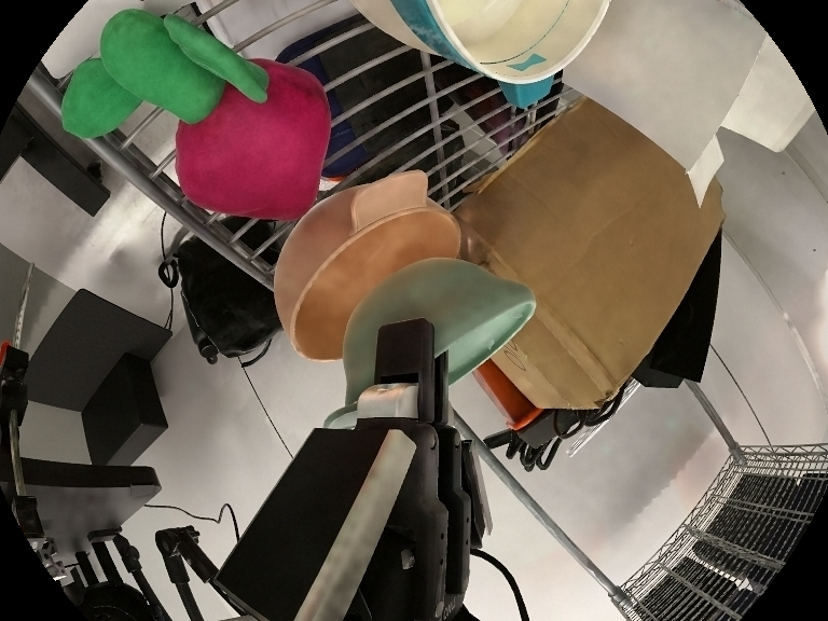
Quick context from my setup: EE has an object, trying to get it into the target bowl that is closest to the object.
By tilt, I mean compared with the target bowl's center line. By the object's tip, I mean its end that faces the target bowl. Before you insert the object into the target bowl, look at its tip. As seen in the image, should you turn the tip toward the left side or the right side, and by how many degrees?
The left side, 6 degrees

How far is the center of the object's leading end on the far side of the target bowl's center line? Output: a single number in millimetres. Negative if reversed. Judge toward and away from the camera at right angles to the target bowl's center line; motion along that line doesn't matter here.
11

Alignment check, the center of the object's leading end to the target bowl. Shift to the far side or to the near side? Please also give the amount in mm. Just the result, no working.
Near side, 11 mm
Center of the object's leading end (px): x=403, y=302
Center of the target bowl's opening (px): x=384, y=294
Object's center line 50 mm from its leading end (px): x=450, y=370
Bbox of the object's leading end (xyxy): [345, 255, 455, 341]
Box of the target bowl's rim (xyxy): [294, 212, 458, 359]
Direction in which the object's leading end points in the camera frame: [-0.54, -0.76, 0.36]
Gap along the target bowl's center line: 7 mm
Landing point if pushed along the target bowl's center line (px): x=396, y=295
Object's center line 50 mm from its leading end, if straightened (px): x=457, y=365
